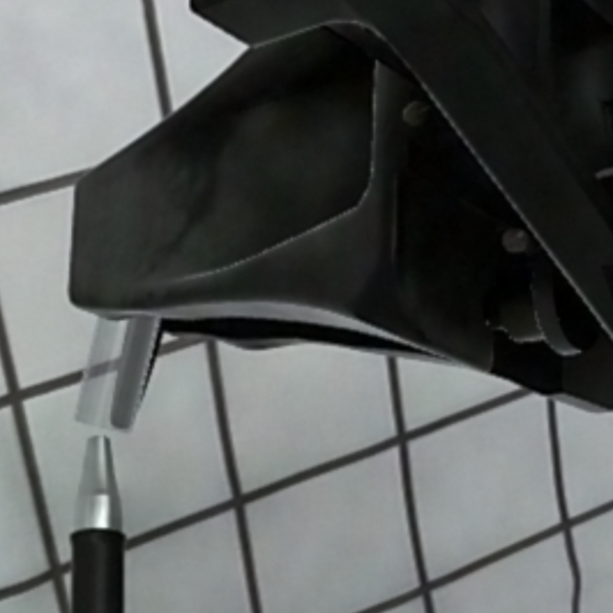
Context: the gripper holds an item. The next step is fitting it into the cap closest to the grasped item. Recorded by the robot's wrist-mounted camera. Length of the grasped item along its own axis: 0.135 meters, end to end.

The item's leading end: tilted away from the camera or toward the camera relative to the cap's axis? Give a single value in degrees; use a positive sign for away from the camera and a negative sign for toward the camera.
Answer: 20
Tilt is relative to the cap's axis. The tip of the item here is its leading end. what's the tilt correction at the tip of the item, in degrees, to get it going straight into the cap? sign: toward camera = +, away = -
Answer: +20°
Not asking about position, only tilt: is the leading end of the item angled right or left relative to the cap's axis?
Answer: left
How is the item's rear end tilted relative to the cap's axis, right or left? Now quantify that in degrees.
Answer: right, 13°
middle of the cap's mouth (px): (102, 427)
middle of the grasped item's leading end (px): (98, 437)
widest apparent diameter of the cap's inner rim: 56 px
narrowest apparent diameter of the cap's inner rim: 1 px
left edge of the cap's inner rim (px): (74, 421)
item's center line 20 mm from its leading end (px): (97, 565)
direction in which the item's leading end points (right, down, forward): [0.02, -0.97, 0.25]
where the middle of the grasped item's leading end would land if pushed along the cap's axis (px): (100, 427)
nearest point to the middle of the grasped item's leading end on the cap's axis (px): (99, 437)
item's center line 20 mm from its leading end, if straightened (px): (68, 564)
